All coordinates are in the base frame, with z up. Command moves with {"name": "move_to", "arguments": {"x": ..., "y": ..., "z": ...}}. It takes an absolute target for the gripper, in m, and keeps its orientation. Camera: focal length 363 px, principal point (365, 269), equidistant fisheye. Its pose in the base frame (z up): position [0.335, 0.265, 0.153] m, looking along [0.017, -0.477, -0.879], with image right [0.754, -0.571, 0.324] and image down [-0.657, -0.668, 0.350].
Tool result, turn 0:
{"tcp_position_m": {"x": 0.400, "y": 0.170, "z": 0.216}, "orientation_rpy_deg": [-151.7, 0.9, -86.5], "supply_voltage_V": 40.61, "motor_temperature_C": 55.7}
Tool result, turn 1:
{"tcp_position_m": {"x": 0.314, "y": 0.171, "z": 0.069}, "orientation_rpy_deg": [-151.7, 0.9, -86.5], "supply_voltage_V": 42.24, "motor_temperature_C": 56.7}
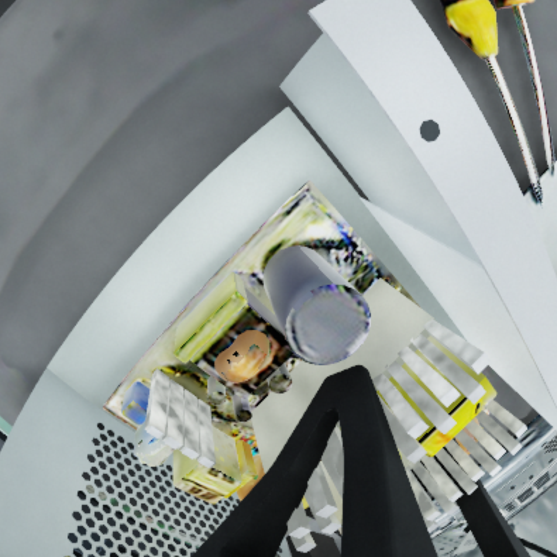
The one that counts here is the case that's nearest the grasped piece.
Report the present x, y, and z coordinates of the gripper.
{"x": 0.314, "y": 0.171, "z": 0.069}

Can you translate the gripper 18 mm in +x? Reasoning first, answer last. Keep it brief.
Now at {"x": 0.314, "y": 0.171, "z": 0.069}
Move by {"x": 0.018, "y": 0.000, "z": 0.000}
x: 0.314 + 0.018 = 0.332
y: 0.171 + 0.000 = 0.171
z: 0.069 + 0.000 = 0.069
Answer: {"name": "move_to", "arguments": {"x": 0.332, "y": 0.171, "z": 0.069}}
